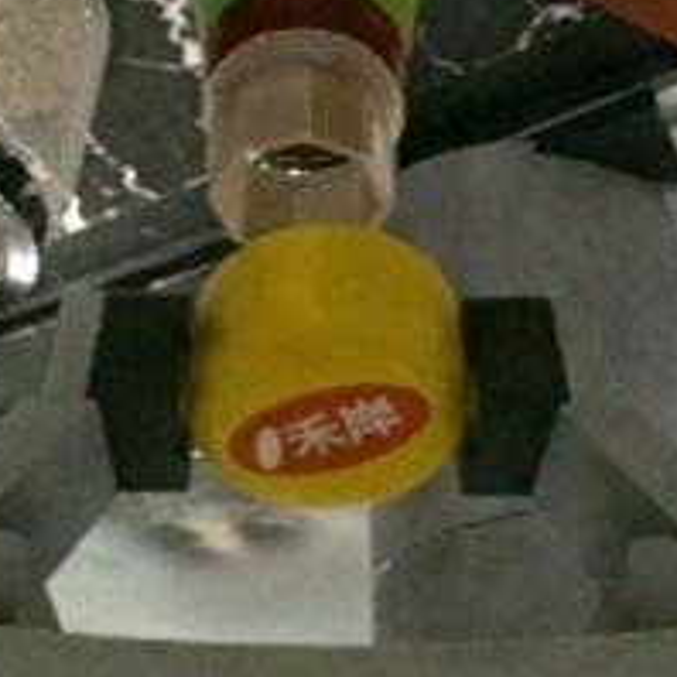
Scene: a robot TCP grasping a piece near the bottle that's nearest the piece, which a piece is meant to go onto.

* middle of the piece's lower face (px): (326, 325)
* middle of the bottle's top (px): (299, 201)
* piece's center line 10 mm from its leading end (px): (326, 385)
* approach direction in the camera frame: [0.03, -0.64, 0.77]
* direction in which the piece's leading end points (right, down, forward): [0.03, -0.50, 0.86]
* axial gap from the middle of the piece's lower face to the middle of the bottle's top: 25.4 mm
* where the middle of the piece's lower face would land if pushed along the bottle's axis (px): (326, 175)
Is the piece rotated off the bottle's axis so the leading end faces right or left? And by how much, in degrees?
0 degrees
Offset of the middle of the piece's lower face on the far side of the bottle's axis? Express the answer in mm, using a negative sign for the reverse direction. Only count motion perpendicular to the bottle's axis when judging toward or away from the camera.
-5.1
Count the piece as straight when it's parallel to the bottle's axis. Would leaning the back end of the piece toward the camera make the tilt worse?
Yes
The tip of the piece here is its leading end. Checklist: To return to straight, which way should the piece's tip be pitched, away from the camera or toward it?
The tip should be pitched 10° toward the camera.
